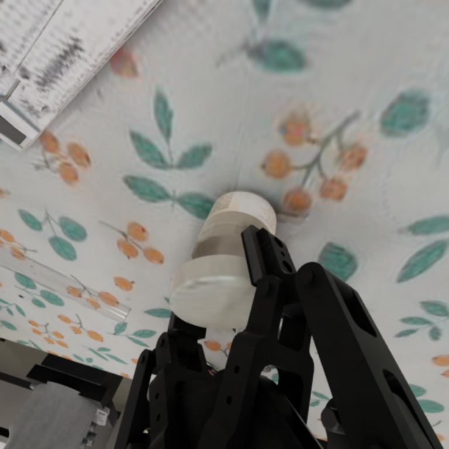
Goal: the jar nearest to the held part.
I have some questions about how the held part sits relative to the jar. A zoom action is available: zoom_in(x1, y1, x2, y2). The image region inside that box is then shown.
zoom_in(150, 200, 290, 340)
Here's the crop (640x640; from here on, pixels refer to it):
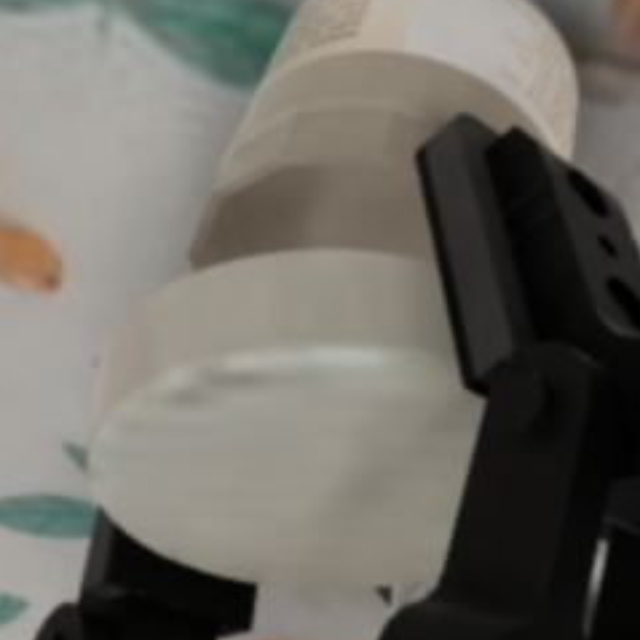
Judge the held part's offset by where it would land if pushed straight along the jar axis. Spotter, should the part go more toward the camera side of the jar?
No
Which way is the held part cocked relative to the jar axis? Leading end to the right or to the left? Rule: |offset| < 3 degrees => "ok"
left
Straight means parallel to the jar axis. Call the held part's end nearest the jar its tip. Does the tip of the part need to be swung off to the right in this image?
Yes.
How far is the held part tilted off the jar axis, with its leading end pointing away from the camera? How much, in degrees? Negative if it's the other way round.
-4
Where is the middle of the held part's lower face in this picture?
(330, 390)
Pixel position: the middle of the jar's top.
(363, 294)
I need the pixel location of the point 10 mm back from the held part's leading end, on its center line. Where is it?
(329, 466)
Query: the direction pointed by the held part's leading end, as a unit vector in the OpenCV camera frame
[0.00, -0.70, 0.71]
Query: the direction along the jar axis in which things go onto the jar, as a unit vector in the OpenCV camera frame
[0.23, -0.60, 0.77]
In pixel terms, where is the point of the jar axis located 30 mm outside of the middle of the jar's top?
(307, 482)
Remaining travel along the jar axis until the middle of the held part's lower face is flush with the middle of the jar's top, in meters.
0.0182 m
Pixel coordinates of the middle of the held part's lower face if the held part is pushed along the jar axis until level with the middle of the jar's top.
(362, 283)
